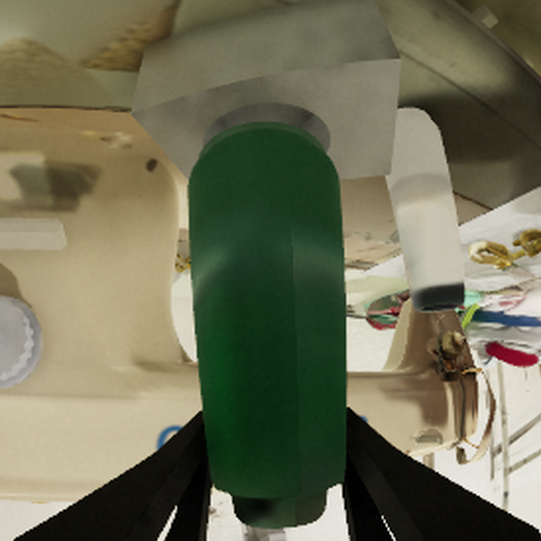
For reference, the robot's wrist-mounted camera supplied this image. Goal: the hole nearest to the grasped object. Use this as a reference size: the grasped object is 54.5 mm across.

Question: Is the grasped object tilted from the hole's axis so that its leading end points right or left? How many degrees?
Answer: 0°

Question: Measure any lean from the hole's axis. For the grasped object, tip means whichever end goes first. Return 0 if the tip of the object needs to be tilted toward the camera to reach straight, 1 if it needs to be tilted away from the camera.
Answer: 0

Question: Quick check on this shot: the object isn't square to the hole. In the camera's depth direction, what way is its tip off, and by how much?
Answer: Away from the camera, 5°

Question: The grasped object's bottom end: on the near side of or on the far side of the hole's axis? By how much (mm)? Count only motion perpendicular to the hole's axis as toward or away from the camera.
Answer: Near side, 16 mm

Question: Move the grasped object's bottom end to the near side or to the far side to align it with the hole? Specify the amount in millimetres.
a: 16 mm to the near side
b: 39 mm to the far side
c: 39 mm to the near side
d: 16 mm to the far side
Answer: d
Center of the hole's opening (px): [267, 146]
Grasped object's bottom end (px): [262, 167]
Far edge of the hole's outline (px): [268, 179]
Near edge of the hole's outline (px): [264, 102]
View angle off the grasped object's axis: 51°
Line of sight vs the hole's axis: 52°
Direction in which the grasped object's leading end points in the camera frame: [-0.05, -0.97, 0.25]
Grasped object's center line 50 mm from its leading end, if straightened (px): [270, 294]
